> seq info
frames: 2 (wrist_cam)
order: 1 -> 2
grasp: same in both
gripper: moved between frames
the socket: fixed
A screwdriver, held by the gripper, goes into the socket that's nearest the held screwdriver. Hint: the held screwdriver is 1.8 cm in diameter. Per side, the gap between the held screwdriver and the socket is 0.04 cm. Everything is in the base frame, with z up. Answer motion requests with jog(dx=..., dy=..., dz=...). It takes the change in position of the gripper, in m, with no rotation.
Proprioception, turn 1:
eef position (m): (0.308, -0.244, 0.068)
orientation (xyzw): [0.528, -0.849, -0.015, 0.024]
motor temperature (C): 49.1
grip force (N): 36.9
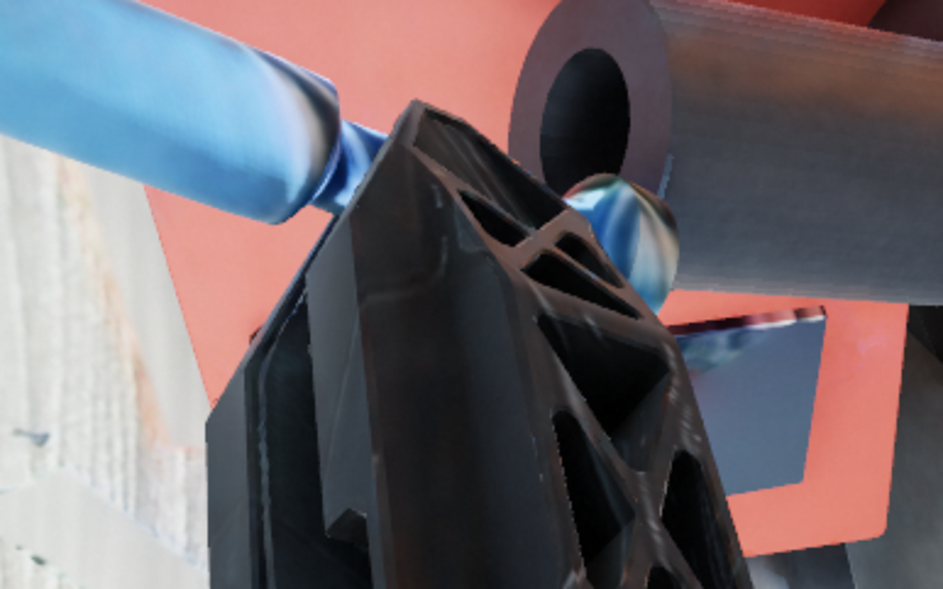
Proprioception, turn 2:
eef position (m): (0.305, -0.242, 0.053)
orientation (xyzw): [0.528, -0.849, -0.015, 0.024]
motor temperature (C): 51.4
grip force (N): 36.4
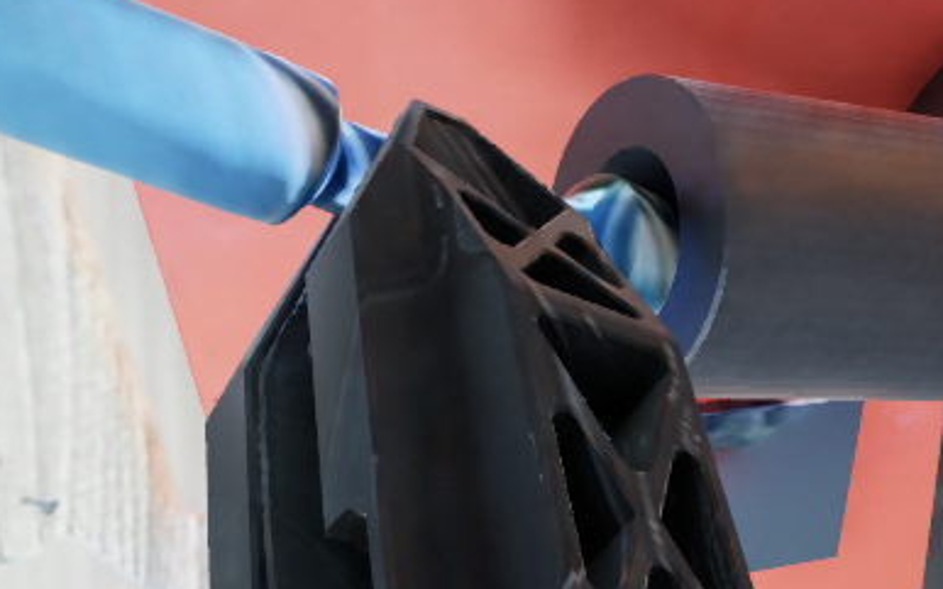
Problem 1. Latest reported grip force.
36.4 N
